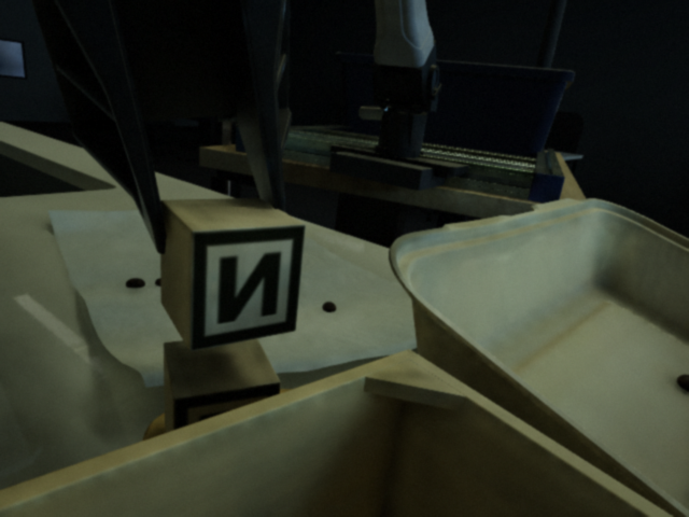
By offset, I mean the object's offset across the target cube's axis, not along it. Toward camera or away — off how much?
2.6 mm toward the camera.
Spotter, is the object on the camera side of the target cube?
Yes
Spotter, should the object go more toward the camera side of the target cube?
No
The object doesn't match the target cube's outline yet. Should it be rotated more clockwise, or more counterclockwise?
It should be rotated more clockwise.
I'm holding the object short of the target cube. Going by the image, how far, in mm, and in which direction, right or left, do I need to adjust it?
1.5 mm, left
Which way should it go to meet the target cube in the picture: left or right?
Left
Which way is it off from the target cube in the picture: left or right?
Right
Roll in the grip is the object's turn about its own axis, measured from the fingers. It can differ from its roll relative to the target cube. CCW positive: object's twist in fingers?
+11°
